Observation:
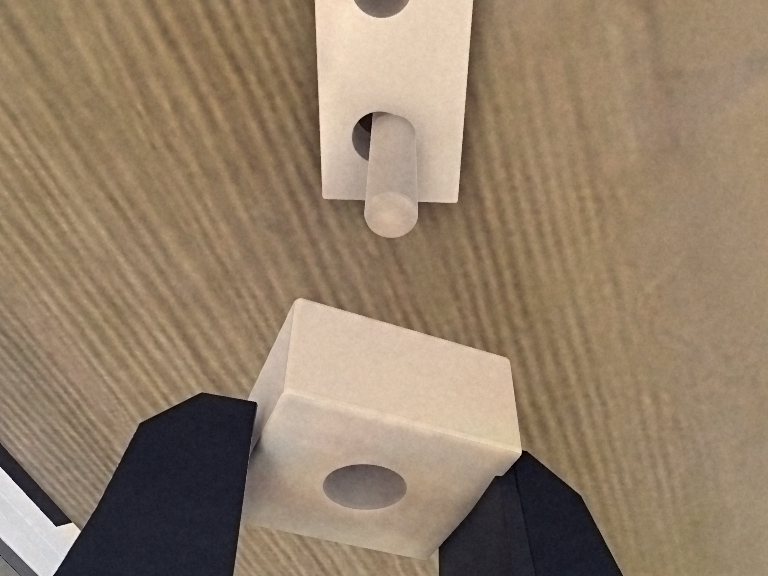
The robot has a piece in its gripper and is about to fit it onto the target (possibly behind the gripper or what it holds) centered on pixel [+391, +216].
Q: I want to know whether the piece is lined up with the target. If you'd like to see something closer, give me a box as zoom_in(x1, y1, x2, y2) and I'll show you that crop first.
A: zoom_in(80, 140, 500, 560)
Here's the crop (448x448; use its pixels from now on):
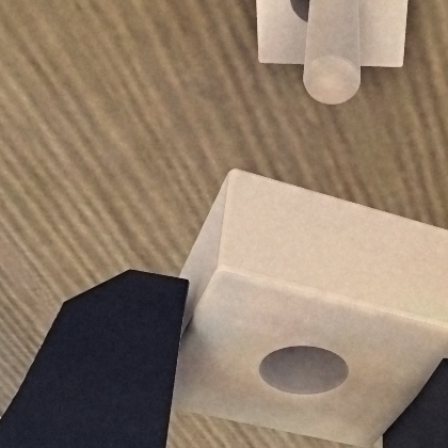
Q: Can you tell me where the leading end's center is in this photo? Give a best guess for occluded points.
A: [306, 269]
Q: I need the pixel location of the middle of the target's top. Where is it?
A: [332, 82]
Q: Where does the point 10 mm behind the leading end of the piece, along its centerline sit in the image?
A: [304, 334]
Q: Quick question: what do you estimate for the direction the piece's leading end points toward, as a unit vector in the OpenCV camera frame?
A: [0.01, -0.70, 0.72]
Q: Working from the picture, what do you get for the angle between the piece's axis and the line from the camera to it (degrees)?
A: 51.8
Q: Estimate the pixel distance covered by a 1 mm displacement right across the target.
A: 6.3
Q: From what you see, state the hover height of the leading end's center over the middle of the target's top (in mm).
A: 35.9
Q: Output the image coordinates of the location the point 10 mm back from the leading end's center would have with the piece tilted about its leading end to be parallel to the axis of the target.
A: [303, 325]
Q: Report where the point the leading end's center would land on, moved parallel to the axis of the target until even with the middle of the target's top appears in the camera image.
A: [314, 122]
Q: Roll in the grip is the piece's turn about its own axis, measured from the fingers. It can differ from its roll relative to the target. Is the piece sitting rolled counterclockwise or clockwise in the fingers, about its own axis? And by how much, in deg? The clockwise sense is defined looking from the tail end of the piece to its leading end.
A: 6.2 deg clockwise
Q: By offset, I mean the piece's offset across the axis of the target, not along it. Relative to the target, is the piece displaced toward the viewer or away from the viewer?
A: Away from the viewer
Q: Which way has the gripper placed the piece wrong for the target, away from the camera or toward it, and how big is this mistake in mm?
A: Away from the camera, 7.7 mm.
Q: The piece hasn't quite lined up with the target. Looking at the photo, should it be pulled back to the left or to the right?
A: It should be pulled back to the right.
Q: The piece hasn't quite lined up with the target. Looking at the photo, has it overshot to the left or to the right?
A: It has overshot to the left.
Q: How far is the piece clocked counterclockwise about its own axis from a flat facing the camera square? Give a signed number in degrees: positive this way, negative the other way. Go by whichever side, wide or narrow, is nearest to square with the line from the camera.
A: -19.6
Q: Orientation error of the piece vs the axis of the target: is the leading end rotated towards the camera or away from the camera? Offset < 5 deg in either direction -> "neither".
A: Towards
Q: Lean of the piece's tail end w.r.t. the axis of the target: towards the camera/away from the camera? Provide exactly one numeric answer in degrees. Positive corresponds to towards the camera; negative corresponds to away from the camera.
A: -9.8
